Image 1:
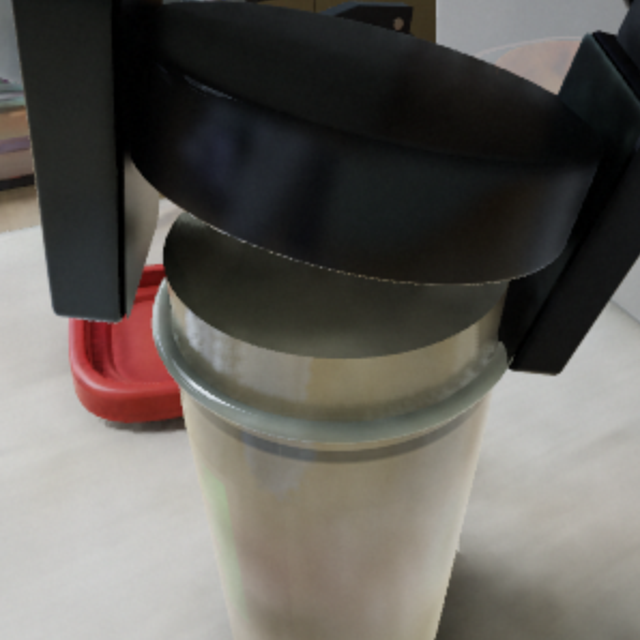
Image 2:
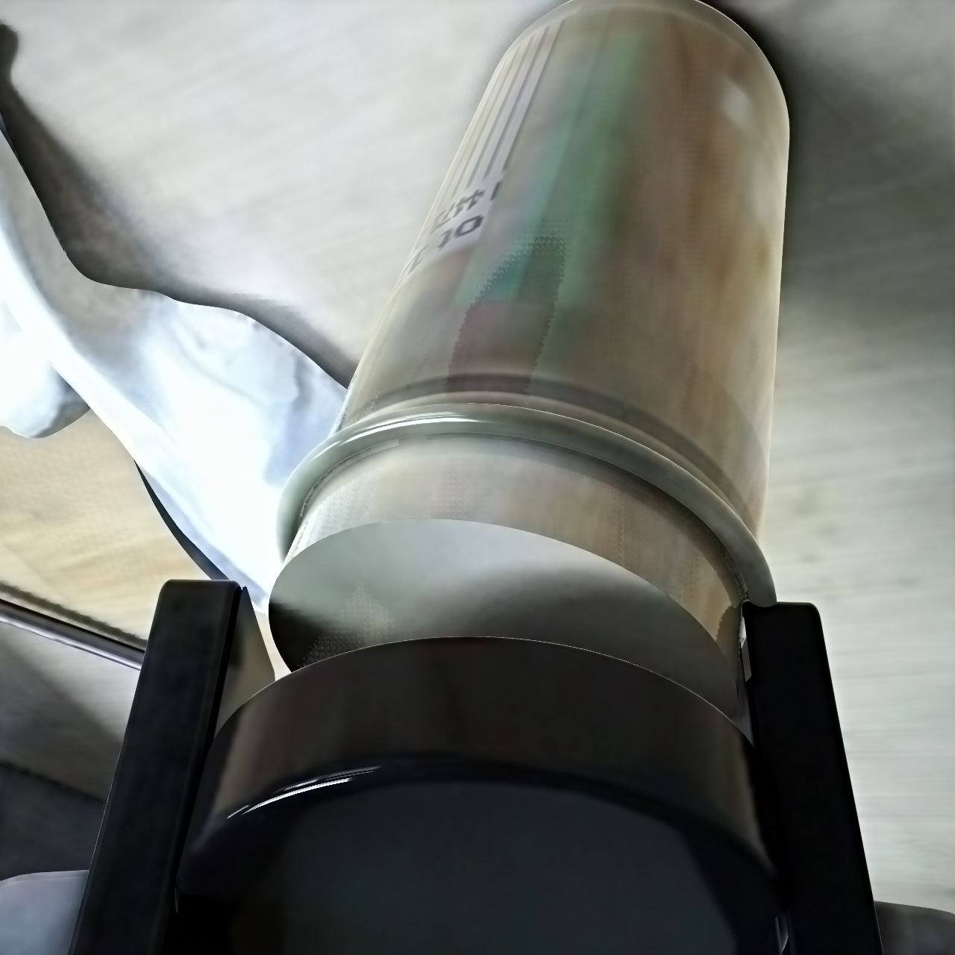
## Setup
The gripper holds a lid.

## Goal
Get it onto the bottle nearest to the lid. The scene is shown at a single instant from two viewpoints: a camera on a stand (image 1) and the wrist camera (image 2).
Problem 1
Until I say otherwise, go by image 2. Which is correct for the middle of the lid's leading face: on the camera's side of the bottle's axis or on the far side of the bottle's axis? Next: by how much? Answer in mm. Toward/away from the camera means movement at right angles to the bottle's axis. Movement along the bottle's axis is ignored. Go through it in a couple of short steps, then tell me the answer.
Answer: Image 2: leading end at (484, 814), bottle at (494, 676)
Image 1: leading end at (358, 170), bottle at (341, 241)
Let g be the gap along the axis, d the offset away from image 2's camera, and s the offset to the right in image 2
s ≈ 2.1 mm
In image 2 it looks 11.9 mm out along the axis: 0.86 g + 0.51 d - 0.01 s = 11.9
In image 1 it looks 8.2 mm out along the axis: 0.84 g - 0.55 d - 0.04 s = 8.2
Solving: g = 12.0 mm, d = 3.2 mm
=> 3.2 mm to the far side
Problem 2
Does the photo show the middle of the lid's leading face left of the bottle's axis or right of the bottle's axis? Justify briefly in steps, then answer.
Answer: Leading end at (484, 814), bottle at (494, 676)
Gap along the axis ≈ 12.0 mm
Pushed straight on, it lands at (512, 698)
Its miss has a component of 22.5 px right
Scale that way ≈ 10.48 px/mm
Offset = 22.5 / 10.48 = 2.1 mm
=> right
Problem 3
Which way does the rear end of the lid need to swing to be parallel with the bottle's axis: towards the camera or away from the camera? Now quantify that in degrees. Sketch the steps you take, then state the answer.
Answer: If it were straight, the lid would be seen about 66° from end-on
It's seen about 60° from end-on
Its rear end leans 66 - 60 = 6° towards the camera, so its leading end points away from the camera
=> 6° away
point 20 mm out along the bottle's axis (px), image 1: (343, 88)
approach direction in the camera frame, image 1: [-0.06, 0.75, 0.66]
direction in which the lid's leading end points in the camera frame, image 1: [-0.24, 0.80, 0.55]
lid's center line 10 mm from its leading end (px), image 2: (480, 924)
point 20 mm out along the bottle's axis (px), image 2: (441, 882)
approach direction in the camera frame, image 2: [0.23, -0.72, 0.66]
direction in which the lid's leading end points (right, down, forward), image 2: [0.04, -0.67, 0.74]
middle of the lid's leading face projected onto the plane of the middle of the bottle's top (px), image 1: (356, 255)
